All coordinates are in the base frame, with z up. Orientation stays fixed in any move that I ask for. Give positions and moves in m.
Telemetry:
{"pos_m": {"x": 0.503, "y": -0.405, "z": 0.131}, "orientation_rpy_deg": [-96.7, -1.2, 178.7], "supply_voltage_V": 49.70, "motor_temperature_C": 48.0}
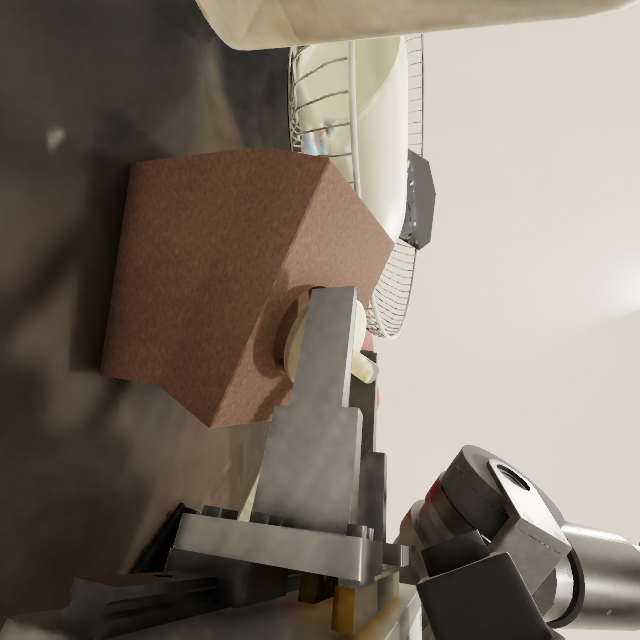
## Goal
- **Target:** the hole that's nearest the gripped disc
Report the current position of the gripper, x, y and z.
{"x": 0.503, "y": -0.405, "z": 0.131}
